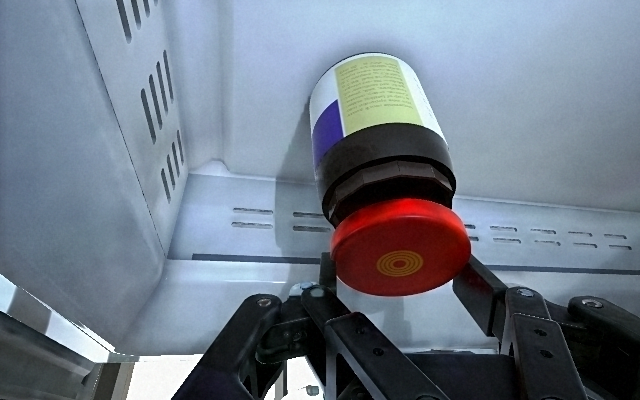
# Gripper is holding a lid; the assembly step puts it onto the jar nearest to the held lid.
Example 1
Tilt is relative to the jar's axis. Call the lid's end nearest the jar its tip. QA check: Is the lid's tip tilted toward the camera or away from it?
The tip is tilted 10° away from the camera.

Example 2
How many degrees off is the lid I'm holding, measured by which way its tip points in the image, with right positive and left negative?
2°

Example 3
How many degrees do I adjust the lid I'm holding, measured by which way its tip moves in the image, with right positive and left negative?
-2°

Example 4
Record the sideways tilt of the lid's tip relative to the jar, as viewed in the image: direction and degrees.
Right, 2°

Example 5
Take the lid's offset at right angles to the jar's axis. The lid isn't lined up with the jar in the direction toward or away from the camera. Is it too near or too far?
Too far
